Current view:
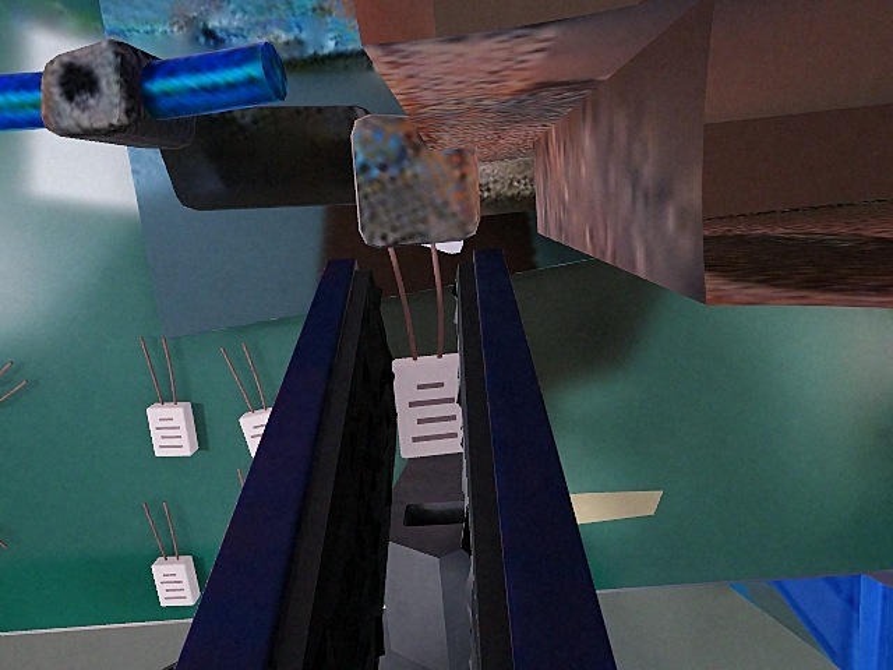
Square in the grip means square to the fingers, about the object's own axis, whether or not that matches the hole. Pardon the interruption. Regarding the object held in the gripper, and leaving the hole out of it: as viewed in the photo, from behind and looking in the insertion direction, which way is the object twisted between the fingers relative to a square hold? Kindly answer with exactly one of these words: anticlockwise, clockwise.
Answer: anticlockwise
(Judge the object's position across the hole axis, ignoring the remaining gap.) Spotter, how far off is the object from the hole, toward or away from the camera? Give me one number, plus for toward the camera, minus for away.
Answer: +2.1 mm
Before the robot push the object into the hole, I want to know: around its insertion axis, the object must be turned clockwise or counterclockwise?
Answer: Clockwise
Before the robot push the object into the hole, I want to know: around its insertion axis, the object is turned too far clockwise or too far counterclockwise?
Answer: Too far counterclockwise
